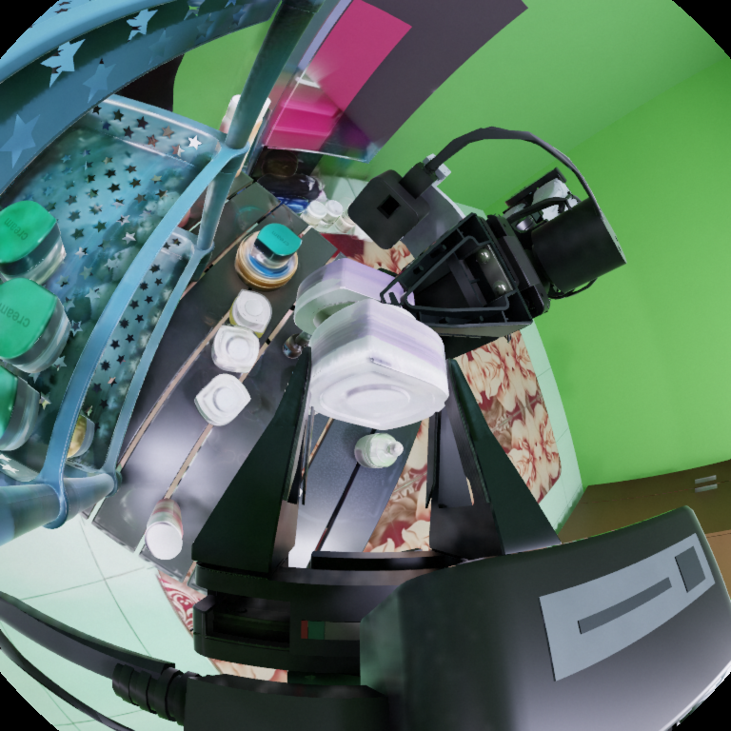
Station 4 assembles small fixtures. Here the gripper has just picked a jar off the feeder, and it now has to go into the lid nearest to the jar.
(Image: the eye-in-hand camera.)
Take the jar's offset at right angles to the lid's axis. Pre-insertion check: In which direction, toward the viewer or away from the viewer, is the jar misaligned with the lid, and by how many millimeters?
Toward the viewer, 8.3 mm
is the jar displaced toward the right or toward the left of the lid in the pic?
toward the right
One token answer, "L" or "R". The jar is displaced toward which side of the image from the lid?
R
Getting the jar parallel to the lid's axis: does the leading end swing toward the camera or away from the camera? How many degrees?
Toward, 13°
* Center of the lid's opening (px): (355, 324)
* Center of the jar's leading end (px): (376, 331)
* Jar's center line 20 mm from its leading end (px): (377, 372)
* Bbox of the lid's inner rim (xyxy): [313, 303, 396, 340]
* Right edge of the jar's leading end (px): (418, 331)
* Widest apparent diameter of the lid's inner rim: 84 px
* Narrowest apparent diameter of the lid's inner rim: 36 px
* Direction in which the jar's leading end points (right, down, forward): [0.00, -0.86, 0.51]
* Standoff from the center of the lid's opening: 0.0072 m
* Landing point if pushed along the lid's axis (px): (376, 316)
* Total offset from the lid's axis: 0.0127 m
